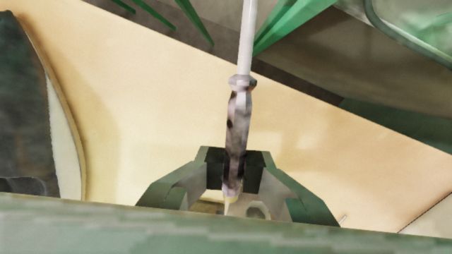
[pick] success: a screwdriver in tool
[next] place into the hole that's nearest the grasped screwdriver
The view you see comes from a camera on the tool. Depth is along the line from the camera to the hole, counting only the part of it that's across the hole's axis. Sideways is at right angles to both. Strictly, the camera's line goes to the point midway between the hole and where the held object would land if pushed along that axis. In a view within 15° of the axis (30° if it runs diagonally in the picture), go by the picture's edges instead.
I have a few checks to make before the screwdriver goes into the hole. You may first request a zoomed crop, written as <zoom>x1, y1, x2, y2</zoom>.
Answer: <zoom>140, 104, 290, 254</zoom>
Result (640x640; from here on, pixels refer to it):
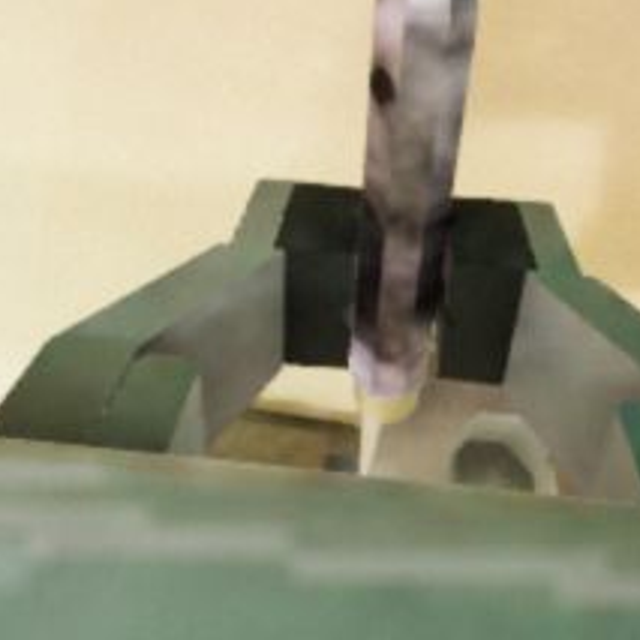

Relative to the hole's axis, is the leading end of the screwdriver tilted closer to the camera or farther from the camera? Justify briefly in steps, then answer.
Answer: If it were straight, the screwdriver would be seen about 19° from end-on
It's seen about 39° from end-on
Its tail end leans 39 - 19 = 20° farther from the camera, so its leading end points closer to the camera
Answer: closer

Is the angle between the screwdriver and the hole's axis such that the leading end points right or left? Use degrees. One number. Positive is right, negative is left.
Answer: +5

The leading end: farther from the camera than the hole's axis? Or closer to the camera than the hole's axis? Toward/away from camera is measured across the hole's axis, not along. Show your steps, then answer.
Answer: Leading end at (384, 396), hole at (502, 469)
Gap along the axis ≈ 2.1 mm
Pushed straight in, it lands at (384, 401)
Its miss has a component of 12.2 px farther from the camera
Scale that way ≈ 7.06 px/mm
Offset = 12.2 / 7.06 = 1.7 mm
Answer: farther

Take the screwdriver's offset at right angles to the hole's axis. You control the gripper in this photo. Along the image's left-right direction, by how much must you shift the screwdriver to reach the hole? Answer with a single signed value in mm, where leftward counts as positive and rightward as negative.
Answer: -19.2 mm

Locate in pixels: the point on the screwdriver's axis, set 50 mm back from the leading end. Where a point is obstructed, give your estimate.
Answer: (416, 100)

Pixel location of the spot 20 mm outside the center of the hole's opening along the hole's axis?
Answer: (531, 422)

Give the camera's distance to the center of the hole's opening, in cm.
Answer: 10.2 cm

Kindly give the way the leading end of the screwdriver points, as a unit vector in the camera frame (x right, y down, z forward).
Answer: [-0.06, 0.91, 0.41]

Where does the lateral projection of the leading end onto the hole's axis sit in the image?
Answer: (505, 465)
